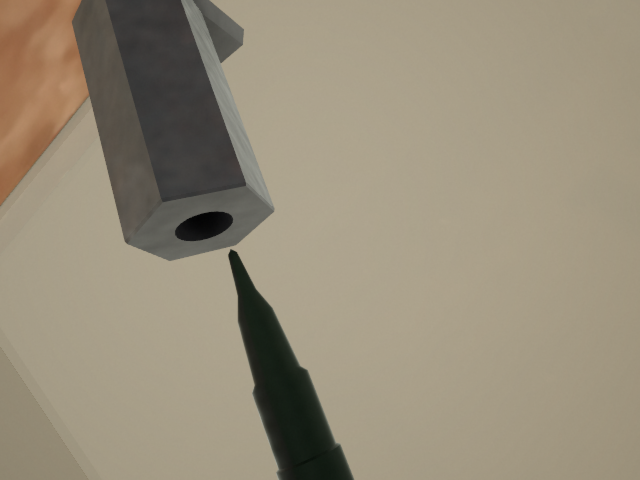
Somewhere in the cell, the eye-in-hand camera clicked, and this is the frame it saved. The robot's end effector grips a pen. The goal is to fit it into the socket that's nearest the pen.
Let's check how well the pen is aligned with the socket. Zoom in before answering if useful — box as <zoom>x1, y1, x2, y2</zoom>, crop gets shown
<zoom>60, 170, 370, 480</zoom>
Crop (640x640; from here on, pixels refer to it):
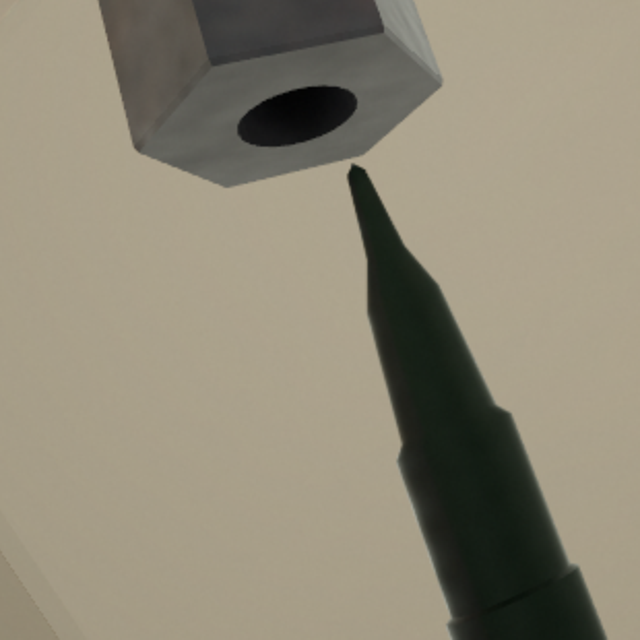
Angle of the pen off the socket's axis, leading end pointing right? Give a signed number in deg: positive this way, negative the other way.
-2.3
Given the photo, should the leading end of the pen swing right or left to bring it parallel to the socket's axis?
right
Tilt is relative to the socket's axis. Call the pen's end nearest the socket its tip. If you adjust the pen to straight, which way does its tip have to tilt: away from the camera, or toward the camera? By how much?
Away from the camera, 3.2 degrees
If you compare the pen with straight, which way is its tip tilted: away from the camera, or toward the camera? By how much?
Toward the camera, 3.2 degrees
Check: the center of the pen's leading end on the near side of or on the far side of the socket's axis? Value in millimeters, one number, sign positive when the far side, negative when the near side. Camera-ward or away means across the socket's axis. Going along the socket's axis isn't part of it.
-3
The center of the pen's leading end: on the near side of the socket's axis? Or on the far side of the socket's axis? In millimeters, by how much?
near side, 3 mm
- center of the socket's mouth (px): (298, 117)
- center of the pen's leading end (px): (352, 162)
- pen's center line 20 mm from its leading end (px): (440, 399)
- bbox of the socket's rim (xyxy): [237, 85, 357, 146]
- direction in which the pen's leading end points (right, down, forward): [-0.38, -0.88, 0.28]
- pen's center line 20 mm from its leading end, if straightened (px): (430, 401)
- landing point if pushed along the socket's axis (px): (329, 93)
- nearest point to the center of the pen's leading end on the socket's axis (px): (319, 186)
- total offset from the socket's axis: 4 mm
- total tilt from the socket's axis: 4.0°
